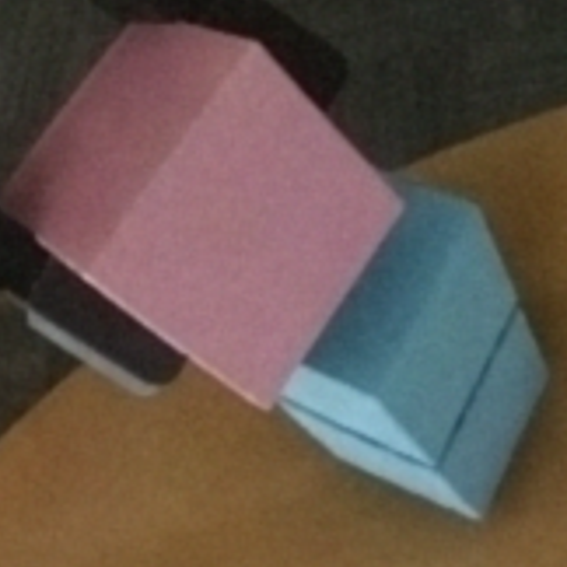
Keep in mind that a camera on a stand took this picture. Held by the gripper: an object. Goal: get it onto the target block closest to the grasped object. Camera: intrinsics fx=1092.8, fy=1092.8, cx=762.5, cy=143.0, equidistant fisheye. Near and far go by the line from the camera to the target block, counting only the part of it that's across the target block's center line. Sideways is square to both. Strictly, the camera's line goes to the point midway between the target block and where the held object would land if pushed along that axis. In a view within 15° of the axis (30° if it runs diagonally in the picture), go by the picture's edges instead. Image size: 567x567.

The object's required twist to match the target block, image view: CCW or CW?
CCW
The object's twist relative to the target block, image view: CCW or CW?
CW
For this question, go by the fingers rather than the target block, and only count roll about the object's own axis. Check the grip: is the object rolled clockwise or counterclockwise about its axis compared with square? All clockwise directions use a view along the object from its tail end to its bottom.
Clockwise
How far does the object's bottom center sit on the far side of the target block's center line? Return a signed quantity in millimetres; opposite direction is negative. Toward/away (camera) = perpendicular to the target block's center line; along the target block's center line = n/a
-1
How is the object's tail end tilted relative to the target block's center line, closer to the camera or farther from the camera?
Farther
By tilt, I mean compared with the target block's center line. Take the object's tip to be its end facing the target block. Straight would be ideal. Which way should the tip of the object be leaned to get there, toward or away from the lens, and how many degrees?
Away from the lens, 18°
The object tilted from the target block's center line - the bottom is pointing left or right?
Right
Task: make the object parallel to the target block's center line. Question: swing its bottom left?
Yes
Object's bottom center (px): (271, 271)
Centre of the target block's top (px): (332, 258)
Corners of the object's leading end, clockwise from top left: (276, 152), (409, 203), (270, 414), (153, 330)
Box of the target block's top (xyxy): [190, 134, 481, 402]
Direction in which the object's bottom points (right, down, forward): [0.31, 0.59, 0.74]
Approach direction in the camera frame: [-0.02, 0.54, 0.84]
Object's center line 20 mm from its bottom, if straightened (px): (208, 190)
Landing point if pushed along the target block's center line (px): (291, 295)
